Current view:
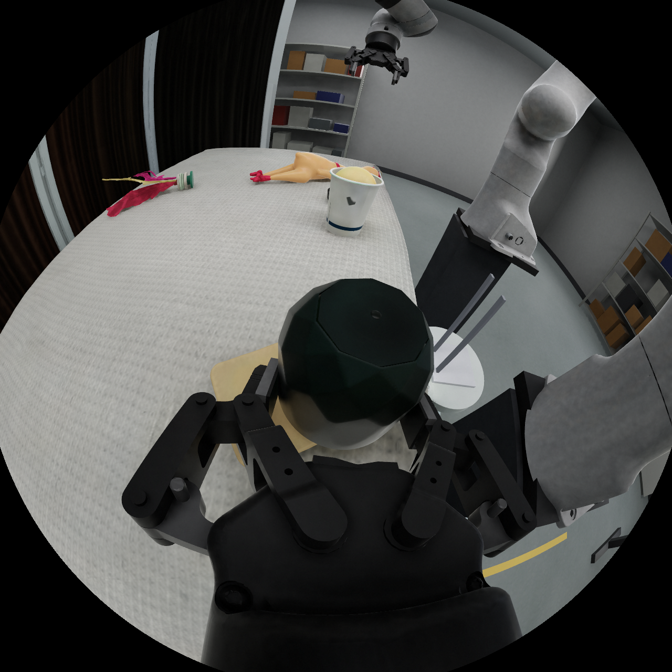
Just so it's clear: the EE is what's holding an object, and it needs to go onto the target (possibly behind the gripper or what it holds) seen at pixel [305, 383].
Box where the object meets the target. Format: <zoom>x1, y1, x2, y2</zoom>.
<zoom>130, 220, 500, 590</zoom>
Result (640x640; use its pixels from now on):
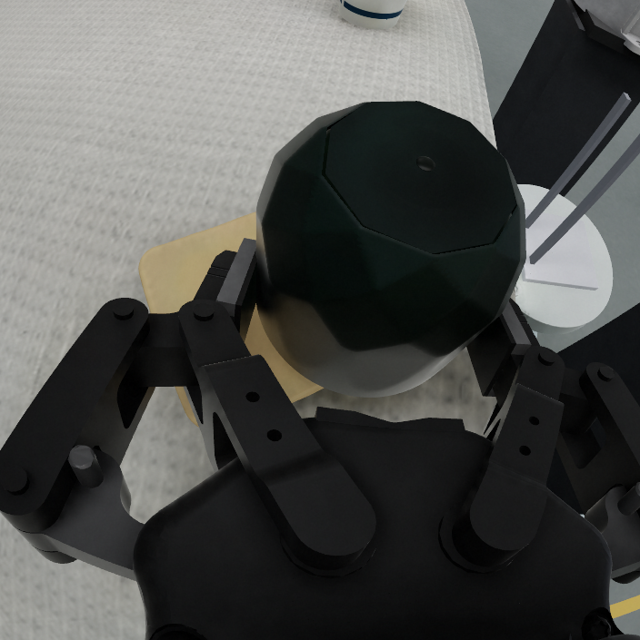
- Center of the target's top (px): (302, 282)
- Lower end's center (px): (365, 290)
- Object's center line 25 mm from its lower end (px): (382, 255)
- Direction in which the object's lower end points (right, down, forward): [-0.18, 0.60, 0.78]
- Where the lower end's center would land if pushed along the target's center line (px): (360, 300)
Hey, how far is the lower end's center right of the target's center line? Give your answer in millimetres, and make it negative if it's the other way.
+22.4
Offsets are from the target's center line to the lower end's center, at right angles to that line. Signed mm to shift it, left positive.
22.4 mm
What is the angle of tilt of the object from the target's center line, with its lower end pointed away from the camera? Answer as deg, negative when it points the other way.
-1
